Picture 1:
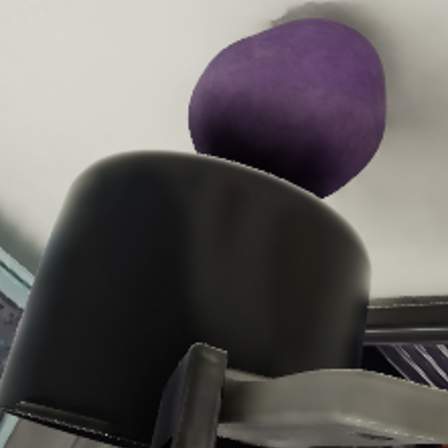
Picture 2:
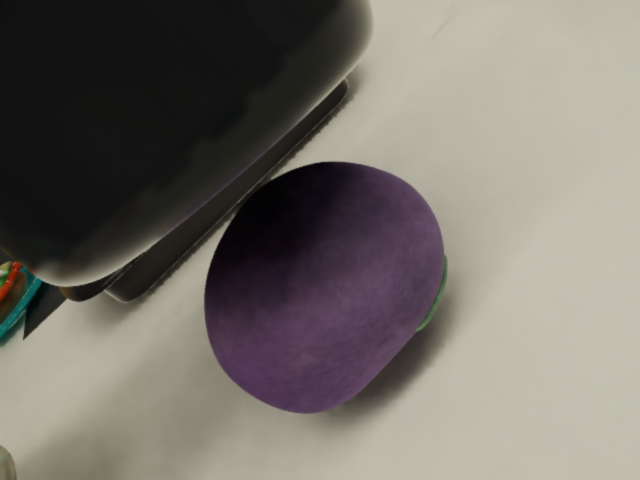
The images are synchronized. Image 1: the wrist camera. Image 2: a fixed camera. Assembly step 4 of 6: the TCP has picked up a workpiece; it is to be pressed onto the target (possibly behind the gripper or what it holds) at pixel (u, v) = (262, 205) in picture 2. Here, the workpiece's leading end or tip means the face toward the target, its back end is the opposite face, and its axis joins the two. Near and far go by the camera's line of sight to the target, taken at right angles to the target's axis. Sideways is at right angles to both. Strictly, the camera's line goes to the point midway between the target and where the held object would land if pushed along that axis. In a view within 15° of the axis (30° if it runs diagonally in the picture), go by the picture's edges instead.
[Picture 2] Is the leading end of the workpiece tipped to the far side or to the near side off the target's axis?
Near side
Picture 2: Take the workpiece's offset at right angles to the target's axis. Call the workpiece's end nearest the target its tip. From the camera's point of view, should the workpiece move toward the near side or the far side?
Toward the near side.
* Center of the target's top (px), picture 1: [240, 176]
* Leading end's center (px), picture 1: [224, 213]
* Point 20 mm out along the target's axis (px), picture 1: [215, 219]
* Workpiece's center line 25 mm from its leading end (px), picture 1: [204, 281]
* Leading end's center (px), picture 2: [233, 160]
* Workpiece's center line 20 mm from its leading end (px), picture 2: [181, 100]
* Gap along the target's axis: 14.1 mm
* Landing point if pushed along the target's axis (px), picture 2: [265, 195]
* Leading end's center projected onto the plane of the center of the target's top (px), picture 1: [241, 184]
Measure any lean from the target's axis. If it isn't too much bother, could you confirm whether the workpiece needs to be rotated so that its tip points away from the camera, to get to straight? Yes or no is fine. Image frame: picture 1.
Yes
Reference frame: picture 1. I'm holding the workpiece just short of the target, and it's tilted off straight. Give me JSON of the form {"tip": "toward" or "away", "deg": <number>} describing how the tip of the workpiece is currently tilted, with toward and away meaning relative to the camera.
{"tip": "toward", "deg": 10}
